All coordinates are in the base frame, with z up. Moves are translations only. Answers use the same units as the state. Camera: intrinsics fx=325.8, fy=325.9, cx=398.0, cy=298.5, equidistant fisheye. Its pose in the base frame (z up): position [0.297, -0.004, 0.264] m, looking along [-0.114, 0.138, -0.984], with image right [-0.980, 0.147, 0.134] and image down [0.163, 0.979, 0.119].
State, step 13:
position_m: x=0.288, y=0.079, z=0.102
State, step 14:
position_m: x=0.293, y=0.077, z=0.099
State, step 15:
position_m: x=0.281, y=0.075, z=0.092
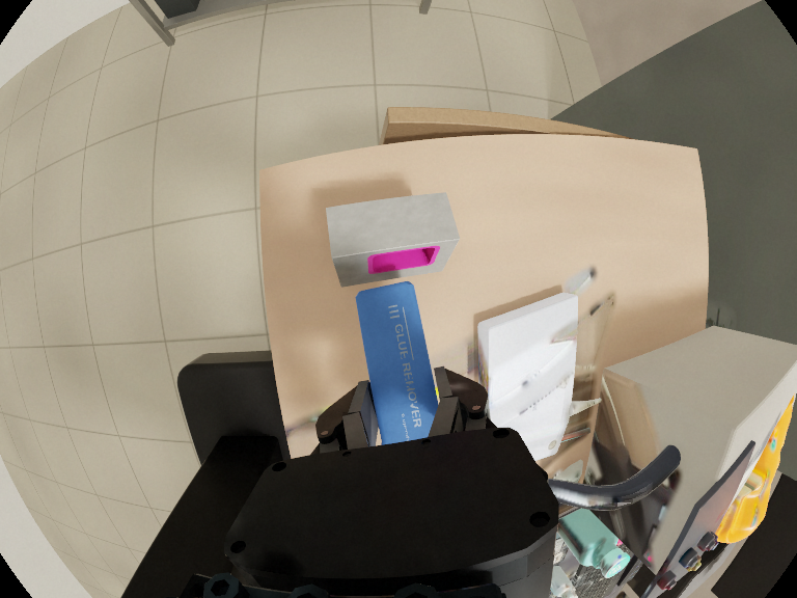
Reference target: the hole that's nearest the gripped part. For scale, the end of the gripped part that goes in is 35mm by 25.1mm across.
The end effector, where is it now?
x=0.281, y=0.075, z=0.092

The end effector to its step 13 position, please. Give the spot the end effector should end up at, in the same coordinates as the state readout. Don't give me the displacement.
x=0.288, y=0.079, z=0.102

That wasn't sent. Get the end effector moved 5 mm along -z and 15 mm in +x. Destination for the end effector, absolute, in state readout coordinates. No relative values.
x=0.296, y=0.075, z=0.087
